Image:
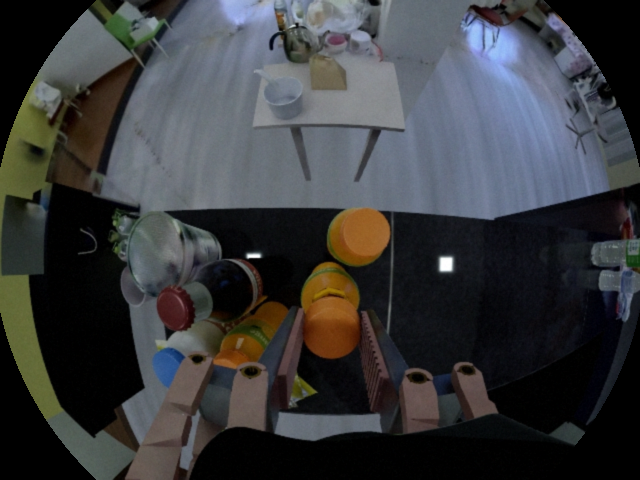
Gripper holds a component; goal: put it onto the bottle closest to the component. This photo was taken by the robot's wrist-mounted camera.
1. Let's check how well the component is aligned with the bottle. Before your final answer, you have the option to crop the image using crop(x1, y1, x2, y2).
crop(280, 260, 380, 360)
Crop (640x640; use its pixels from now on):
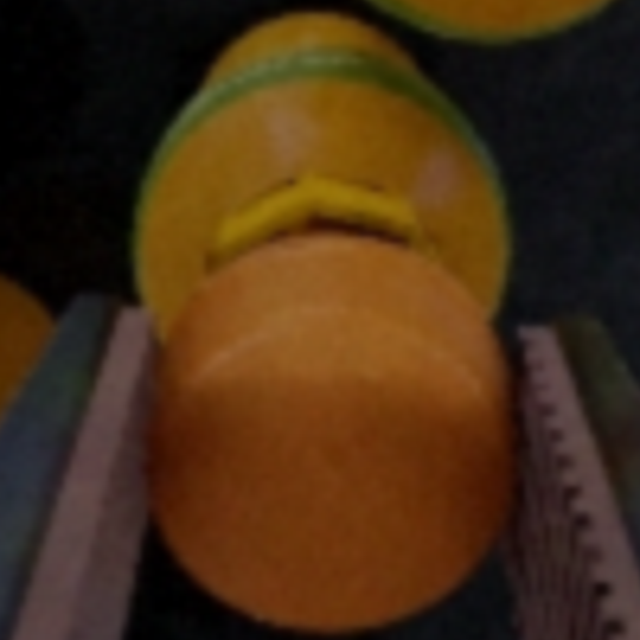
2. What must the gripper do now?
Tilt the component's back end 5° to the near side, pivoting on its leading end. Move the component 4 mm to the near side. Then slide it straight on.
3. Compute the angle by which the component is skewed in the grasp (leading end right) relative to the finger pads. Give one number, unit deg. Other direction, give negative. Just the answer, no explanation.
0
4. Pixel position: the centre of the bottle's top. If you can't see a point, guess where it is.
[326, 332]
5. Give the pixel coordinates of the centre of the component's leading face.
[330, 399]
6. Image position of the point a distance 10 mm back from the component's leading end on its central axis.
[330, 445]
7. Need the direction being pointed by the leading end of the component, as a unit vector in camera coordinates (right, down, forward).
[0.04, -0.04, 1.00]
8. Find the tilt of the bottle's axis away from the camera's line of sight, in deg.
15°
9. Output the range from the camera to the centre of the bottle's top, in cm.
14.2 cm
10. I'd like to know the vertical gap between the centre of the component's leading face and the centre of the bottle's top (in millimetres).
9 mm
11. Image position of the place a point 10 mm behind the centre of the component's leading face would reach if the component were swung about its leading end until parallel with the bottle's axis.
[332, 435]
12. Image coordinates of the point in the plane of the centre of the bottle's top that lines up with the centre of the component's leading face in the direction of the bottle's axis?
[328, 371]
